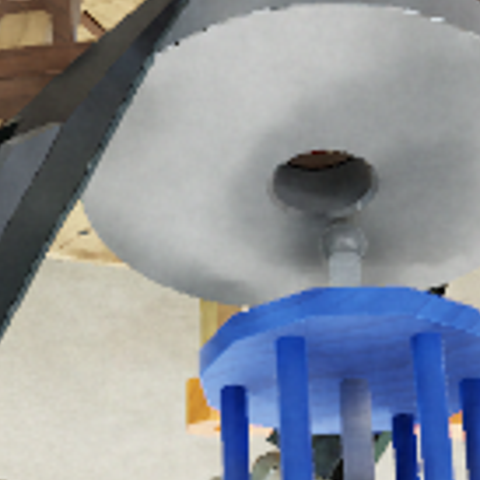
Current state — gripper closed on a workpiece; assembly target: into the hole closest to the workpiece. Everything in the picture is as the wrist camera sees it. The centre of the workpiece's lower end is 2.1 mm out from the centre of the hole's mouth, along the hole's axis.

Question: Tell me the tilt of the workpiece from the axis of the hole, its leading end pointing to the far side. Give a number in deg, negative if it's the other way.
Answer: -6
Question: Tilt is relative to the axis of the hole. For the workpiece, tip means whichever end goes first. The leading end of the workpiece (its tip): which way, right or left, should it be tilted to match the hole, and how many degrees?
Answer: Left, 2°
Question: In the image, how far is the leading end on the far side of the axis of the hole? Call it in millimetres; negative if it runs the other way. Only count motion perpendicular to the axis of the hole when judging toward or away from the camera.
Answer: +9.4
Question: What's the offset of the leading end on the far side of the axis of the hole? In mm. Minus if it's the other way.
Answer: +9.4
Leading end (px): (341, 226)
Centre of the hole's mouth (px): (323, 186)
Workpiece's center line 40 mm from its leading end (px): (356, 427)
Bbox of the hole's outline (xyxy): [270, 152, 375, 217]
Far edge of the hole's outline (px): (327, 217)
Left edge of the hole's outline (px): (270, 192)
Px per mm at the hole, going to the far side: 3.8
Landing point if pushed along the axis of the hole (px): (340, 218)
